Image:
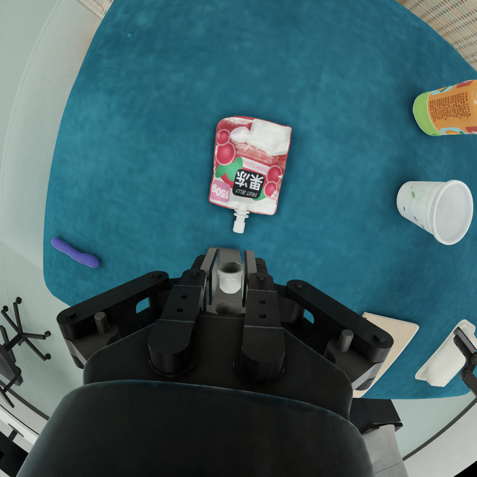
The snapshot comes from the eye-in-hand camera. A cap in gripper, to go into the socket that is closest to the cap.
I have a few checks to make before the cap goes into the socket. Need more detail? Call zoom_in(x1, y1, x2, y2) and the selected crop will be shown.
zoom_in(160, 220, 280, 340)
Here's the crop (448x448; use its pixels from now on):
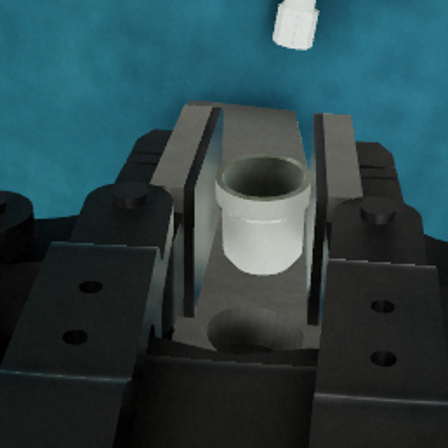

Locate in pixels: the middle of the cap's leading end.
(262,256)

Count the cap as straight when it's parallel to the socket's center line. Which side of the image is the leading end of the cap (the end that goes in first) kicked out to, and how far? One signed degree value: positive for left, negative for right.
-6.2°

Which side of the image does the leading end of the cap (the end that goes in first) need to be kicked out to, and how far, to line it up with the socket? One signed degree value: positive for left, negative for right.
6.2°

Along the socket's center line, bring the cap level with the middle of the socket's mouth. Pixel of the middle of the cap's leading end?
(245,366)

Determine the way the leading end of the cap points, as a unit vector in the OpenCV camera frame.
[-0.03, 0.92, 0.38]

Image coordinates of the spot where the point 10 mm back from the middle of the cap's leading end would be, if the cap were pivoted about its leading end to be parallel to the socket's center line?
(269,208)

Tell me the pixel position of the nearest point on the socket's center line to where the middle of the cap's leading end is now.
(272,227)

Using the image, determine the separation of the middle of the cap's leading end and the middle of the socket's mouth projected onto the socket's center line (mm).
25.8

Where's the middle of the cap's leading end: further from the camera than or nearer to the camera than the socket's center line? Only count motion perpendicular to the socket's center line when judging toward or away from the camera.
Nearer

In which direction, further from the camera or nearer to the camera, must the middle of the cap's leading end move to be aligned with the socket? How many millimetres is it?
11.4 mm further

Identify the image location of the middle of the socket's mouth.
(255,334)

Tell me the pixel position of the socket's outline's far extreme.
(260,307)
